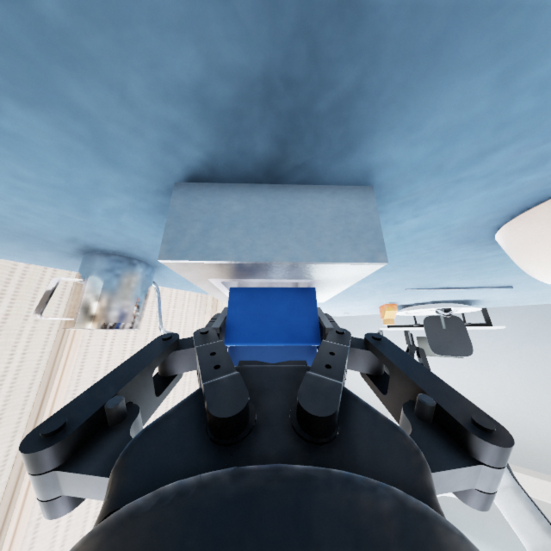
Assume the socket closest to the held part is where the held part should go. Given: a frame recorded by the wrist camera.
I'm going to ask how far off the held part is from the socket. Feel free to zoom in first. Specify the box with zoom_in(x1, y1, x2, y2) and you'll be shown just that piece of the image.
zoom_in(170, 200, 340, 370)
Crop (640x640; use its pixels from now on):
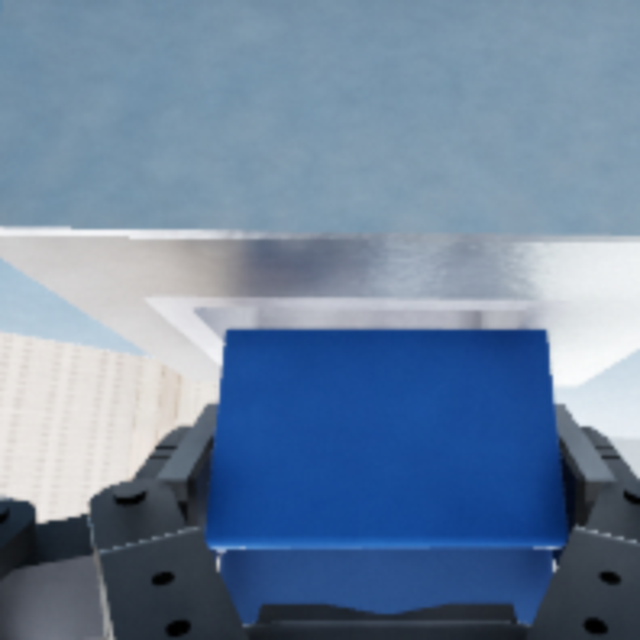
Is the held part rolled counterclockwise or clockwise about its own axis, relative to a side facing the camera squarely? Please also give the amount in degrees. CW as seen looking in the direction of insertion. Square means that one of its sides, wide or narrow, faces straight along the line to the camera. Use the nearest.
0°
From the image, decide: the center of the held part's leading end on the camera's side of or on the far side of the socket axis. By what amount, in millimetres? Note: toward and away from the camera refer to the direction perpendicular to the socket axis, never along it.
Hard to tell from this view: somewhere between 1.0 mm to the far side and 16.0 mm to the far side. I'd look again from closer, or from another side.
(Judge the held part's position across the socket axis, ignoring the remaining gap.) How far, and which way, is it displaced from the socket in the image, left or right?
5.1 mm right
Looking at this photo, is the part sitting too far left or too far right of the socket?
It's sitting too far right.
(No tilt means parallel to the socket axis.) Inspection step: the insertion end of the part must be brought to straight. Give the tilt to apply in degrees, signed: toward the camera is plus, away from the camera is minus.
5°
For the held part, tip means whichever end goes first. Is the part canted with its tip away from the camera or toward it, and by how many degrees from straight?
Tip away from the camera, 5°
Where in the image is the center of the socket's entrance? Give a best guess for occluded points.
(364, 346)
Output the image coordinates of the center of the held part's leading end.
(386, 373)
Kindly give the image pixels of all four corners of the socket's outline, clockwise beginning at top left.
(189, 307), (530, 310), (482, 372), (251, 371)
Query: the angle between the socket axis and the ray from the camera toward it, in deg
77
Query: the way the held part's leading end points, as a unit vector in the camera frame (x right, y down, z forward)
[-0.01, -0.92, 0.40]
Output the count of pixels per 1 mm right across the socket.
4.3
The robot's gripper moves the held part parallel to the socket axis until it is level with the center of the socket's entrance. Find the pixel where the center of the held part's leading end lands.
(386, 350)
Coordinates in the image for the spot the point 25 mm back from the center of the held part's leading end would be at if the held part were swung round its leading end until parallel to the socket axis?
(385, 483)
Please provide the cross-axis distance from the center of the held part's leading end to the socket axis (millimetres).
6.3
